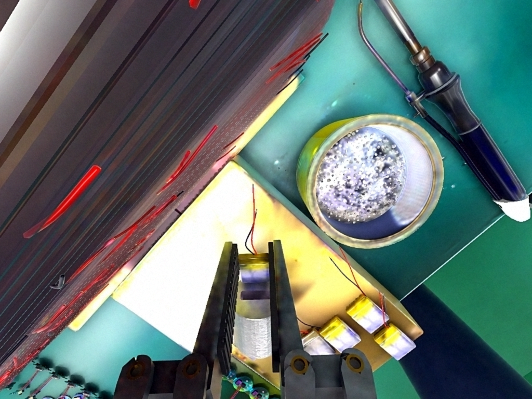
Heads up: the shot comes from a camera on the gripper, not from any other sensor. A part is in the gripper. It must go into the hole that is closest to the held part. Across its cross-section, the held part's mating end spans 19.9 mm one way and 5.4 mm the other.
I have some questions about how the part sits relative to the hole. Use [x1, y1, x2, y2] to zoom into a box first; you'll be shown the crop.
[190, 170, 330, 310]
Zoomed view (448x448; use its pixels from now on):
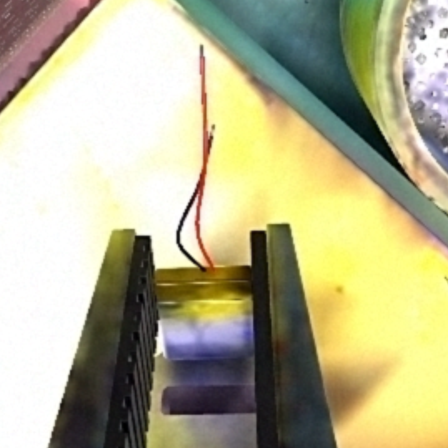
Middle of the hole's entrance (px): (215, 399)
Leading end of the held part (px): (210, 349)
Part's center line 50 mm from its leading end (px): (196, 205)
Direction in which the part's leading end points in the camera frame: [0.02, 0.72, 0.69]
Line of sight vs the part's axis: 29 deg
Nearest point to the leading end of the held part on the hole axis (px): (214, 393)
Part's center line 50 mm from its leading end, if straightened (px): (199, 150)
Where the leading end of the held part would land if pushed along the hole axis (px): (211, 355)

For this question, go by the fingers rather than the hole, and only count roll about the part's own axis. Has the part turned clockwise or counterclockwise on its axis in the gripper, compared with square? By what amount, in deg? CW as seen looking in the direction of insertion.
0 deg

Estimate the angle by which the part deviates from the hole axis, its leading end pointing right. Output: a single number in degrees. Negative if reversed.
1

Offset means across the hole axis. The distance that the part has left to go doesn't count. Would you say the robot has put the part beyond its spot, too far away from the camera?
Yes

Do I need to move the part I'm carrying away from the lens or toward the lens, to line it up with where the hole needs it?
I need to move it toward the lens.

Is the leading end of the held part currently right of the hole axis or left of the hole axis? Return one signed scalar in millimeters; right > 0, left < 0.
0

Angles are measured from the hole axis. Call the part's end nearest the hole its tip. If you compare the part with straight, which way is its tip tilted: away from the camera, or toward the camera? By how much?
Away from the camera, 17 degrees

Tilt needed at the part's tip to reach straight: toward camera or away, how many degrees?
Toward, 17°
